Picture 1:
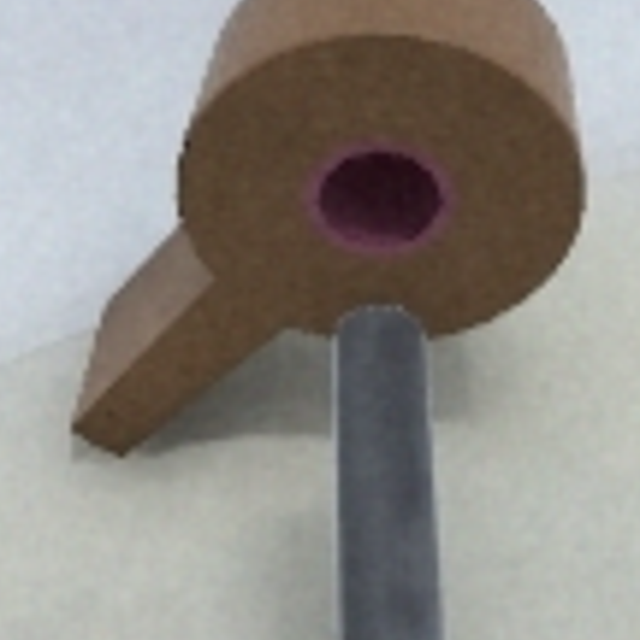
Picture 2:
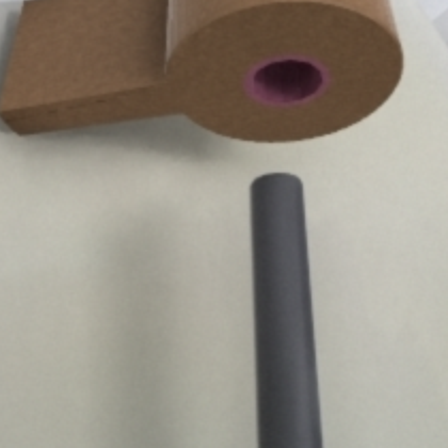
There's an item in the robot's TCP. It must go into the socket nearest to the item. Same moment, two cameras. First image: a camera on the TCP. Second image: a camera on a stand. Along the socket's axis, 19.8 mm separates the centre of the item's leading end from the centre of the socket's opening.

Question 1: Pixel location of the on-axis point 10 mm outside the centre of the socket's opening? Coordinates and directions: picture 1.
(376, 240)
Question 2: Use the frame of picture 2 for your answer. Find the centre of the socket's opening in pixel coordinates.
(287, 82)
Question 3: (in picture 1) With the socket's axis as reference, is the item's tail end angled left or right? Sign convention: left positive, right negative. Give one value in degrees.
-4.0
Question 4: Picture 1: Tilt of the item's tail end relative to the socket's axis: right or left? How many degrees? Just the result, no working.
4.0 deg right
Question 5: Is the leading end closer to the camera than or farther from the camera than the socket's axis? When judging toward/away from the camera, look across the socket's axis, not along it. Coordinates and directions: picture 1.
Farther
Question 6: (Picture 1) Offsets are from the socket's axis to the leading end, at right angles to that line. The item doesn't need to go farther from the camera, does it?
No, it doesn't.
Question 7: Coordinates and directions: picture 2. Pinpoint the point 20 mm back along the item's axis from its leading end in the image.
(281, 280)
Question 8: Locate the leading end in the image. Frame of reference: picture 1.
(378, 330)
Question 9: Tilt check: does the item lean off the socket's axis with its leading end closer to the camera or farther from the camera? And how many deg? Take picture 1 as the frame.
6.3 deg closer
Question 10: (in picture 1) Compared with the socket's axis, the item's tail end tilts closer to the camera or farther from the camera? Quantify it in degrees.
6.3 deg farther
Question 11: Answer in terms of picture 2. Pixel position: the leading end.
(275, 179)
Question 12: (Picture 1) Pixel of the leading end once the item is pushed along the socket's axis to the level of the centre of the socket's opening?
(384, 244)
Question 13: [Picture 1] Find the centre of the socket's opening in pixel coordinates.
(379, 200)
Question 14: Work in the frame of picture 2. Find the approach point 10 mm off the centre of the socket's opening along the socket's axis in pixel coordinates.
(290, 120)
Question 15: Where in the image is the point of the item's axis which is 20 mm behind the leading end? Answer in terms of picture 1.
(383, 447)
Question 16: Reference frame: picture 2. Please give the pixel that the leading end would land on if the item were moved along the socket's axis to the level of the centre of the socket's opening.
(269, 99)
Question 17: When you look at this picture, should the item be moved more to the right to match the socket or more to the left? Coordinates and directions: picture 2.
right
